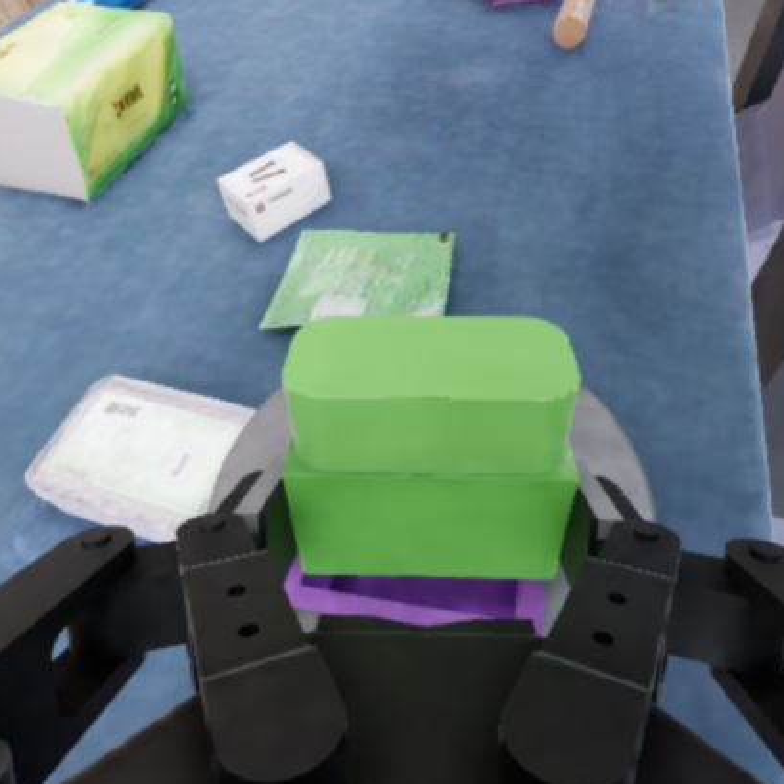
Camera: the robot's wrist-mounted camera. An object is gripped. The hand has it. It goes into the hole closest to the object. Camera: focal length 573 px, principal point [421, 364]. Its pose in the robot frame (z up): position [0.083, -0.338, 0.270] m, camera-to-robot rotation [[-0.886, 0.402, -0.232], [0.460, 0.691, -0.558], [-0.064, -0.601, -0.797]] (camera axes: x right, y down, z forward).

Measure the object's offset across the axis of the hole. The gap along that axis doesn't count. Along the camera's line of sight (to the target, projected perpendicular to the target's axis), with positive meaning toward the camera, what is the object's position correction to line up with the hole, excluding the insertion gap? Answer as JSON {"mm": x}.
{"mm": -4}
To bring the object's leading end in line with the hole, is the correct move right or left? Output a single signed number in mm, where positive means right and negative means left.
-2
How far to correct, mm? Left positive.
2 mm
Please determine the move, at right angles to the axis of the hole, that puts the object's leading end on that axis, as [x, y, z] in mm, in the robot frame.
[0.6, -4.6, 0.0]
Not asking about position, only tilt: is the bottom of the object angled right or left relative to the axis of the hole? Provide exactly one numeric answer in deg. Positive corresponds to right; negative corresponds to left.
-5
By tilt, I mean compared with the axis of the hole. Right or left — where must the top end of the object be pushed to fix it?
It must be pushed to the left.
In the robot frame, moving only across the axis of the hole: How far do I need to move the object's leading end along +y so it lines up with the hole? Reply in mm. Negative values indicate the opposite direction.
-5
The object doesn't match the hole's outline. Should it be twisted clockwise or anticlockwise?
clockwise
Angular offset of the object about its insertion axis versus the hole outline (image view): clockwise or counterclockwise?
counterclockwise
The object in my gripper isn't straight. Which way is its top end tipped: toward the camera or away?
Away from the camera.
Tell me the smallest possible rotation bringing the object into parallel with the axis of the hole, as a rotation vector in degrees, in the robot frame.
[-12, 10, 0]
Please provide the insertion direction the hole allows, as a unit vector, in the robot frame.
[0.00, 0.00, -1.00]
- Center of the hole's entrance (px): [425, 498]
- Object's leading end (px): [429, 480]
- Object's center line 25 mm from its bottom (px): [430, 418]
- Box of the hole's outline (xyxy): [299, 403, 533, 622]
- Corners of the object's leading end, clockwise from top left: [338, 406], [525, 409], [554, 580], [302, 574]
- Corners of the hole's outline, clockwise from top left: [352, 403], [533, 423], [520, 622], [299, 585]
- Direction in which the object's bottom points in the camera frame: [0.00, 0.79, 0.61]
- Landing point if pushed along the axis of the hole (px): [433, 509]
